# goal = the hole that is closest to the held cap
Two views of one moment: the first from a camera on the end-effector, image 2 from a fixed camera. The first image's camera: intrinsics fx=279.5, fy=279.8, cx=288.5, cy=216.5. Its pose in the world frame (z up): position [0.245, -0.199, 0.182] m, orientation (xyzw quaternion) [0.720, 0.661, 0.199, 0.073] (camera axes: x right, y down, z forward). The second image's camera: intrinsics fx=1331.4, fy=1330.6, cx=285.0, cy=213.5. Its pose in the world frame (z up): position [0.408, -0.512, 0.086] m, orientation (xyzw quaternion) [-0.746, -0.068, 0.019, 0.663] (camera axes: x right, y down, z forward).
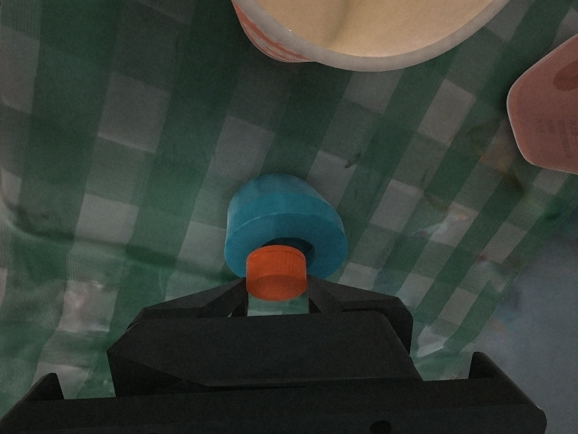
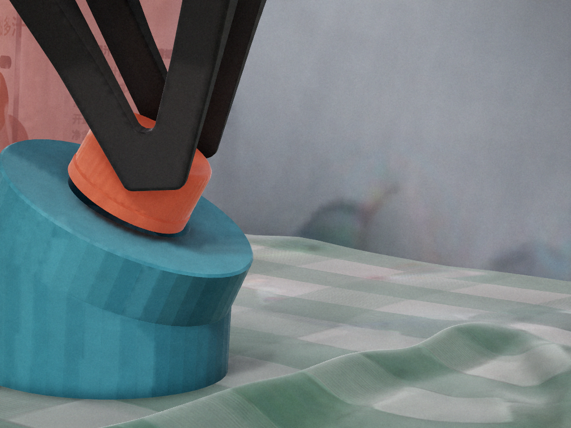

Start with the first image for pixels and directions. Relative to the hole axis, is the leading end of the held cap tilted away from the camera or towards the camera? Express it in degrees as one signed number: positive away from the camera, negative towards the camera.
-5
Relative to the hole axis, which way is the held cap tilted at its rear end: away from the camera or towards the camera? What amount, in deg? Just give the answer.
Away, 5°
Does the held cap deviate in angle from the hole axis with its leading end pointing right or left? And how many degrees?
0°
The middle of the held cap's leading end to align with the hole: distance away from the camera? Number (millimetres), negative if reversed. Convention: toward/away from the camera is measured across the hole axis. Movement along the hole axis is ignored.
+0.5
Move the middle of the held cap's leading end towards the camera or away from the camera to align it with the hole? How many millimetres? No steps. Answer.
Away, 0.5 mm
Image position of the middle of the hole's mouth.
(286, 256)
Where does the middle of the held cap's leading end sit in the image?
(276, 261)
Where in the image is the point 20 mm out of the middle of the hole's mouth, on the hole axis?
(288, 287)
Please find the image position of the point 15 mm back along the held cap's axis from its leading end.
(276, 286)
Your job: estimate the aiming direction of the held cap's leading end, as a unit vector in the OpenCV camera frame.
[-0.05, -0.76, 0.64]
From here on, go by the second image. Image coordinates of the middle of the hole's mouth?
(129, 203)
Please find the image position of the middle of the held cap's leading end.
(127, 195)
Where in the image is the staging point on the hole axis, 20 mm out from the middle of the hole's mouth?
(159, 135)
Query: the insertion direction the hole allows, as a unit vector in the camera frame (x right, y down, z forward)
[-0.41, 0.86, 0.30]
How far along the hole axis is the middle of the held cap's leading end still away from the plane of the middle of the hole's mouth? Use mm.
3.7 mm
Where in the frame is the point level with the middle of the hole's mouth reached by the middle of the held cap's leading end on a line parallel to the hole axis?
(121, 208)
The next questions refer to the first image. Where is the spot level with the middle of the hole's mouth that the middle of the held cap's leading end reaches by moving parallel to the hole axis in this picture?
(276, 256)
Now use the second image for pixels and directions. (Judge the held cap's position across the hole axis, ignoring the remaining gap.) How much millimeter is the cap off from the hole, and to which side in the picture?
1.4 mm to the left
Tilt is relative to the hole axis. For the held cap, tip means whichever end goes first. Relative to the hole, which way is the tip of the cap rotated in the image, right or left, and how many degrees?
Left, 5 degrees
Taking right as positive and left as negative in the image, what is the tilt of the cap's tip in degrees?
-5°
